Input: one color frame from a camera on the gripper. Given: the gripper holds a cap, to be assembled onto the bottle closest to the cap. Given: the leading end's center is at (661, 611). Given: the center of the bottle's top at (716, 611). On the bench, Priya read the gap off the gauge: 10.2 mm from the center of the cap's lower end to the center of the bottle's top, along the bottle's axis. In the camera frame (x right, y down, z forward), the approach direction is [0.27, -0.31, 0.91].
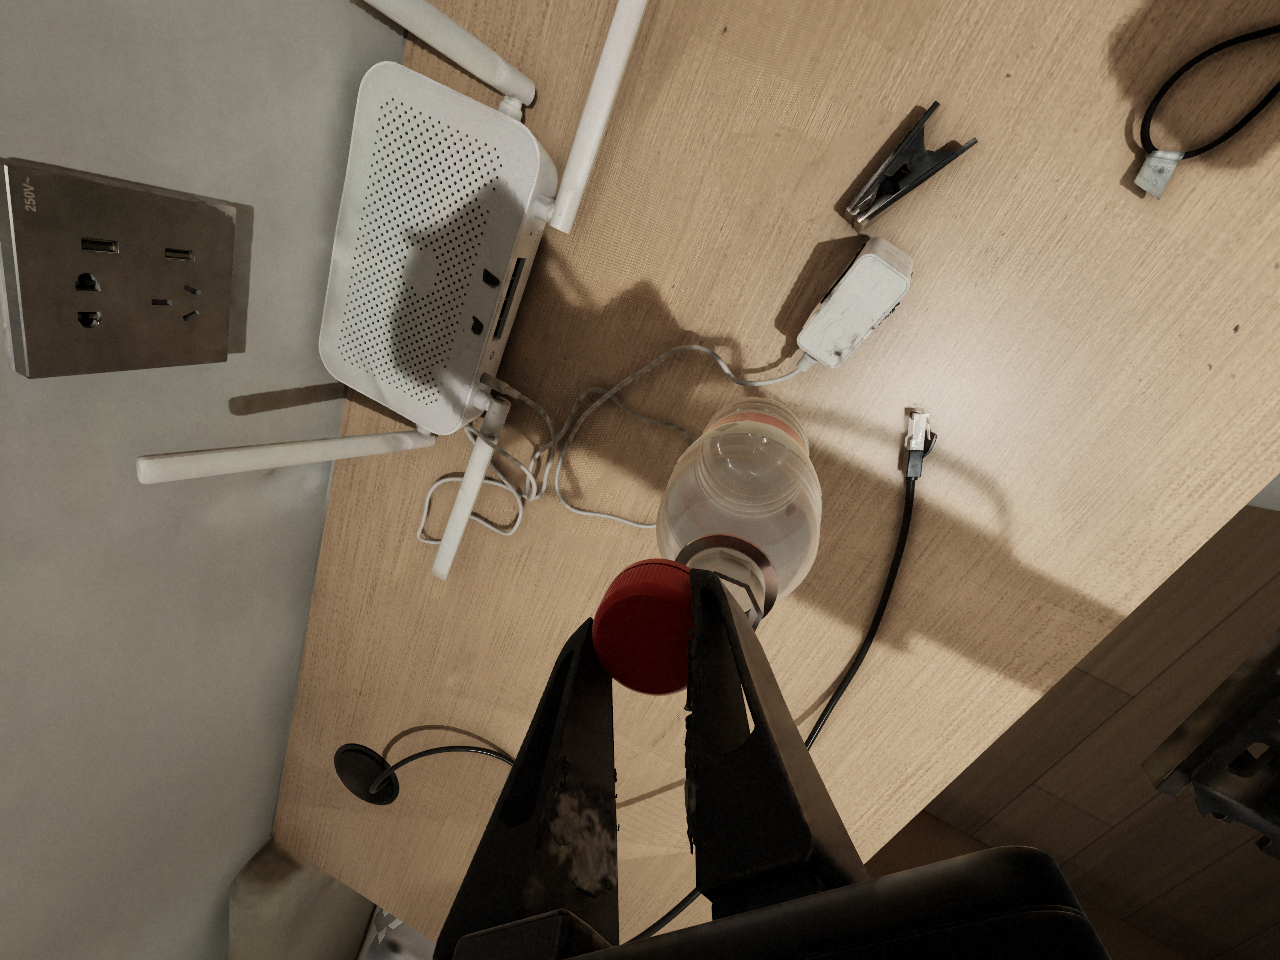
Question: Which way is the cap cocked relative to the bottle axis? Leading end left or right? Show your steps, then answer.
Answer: Leading end at (661, 611)
10 mm back along its center line: (654, 630)
If it were straight, that would be at (652, 633)
The difference has a component of 1.3 px right
At about 4.0 px/mm, that's 1.3 / 4.0 = 0.3 mm
Its rear end leans asin(0.3 / 10) = 2° that way, so its leading end points left
Final answer: left

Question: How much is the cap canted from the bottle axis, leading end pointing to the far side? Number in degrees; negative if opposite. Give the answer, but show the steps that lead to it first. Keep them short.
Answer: If it were straight, the cap would be seen about 36° from end-on
It's seen about 29° from end-on
Its rear end leans 36 - 29 = 7° to the near side, so its leading end points to the far side
Final answer: +7

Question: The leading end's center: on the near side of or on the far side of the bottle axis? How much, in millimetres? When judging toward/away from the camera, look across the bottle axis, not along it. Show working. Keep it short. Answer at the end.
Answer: Leading end at (661, 611), bottle at (716, 611)
Gap along the axis ≈ 10.2 mm
Pushed straight on, it lands at (669, 592)
Its miss has a component of 2.4 px to the near side
Scale that way ≈ 2.97 px/mm
Offset = 2.4 / 2.97 = 0.8 mm
Final answer: near side, 0.8 mm
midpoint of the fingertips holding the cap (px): (649, 609)
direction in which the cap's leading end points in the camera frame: [0.21, -0.22, 0.95]
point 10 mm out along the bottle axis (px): (711, 632)
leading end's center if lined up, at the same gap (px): (711, 632)
